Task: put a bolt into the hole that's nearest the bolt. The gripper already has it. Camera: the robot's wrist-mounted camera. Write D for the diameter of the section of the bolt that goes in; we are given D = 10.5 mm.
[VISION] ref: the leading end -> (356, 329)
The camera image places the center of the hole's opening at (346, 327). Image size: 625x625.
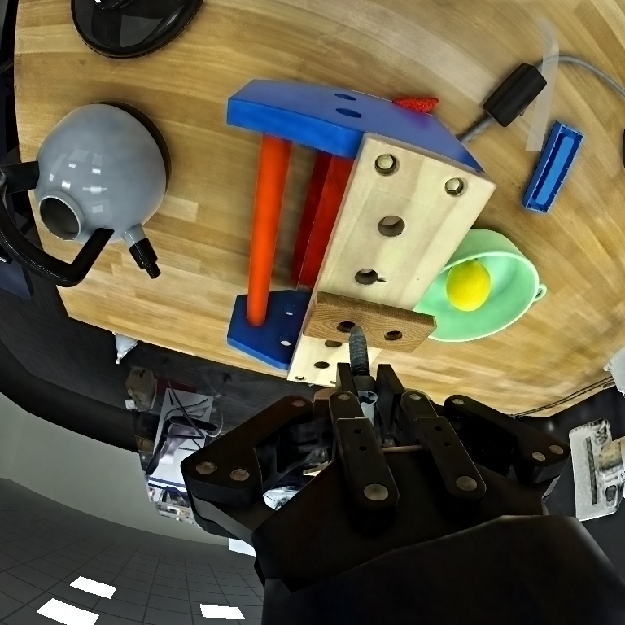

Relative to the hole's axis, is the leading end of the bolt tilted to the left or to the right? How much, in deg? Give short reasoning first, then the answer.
Leading end at (356, 329)
50 mm back along its center line: (362, 395)
If it were straight, that would be at (358, 402)
The difference has a component of 3.2 px to the right
At about 1.78 px/mm, that's 3.2 / 1.78 = 1.8 mm
Its back end leans asin(1.8 / 50) = 2° that way, so its leading end points to the left
So: 2 degrees left

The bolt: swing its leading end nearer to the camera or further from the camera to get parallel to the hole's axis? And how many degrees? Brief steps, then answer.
If it were straight, the bolt would be seen about 57° from end-on
It's seen about 47° from end-on
Its back end leans 57 - 47 = 10° nearer to the camera, so its leading end points further from the camera
So: 10 degrees nearer

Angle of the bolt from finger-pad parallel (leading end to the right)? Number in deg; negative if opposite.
0

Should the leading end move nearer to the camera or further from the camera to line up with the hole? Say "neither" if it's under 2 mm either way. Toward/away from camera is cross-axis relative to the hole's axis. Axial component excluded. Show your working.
Leading end at (356, 329), hole at (346, 327)
Gap along the axis ≈ 6.3 mm
Pushed straight in, it lands at (356, 321)
Its miss has a component of 5.0 px nearer to the camera
Scale that way ≈ 0.84 px/mm
Offset = 5.0 / 0.84 = 6.0 mm
So: Further
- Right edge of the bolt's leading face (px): (362, 329)
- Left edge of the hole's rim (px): (336, 327)
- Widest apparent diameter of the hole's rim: 19 px
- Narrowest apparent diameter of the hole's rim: 11 px
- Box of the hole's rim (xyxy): [336, 321, 356, 332]
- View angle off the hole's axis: 56 degrees
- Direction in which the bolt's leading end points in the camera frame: [0.03, -0.69, 0.73]
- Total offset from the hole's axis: 8.8 mm
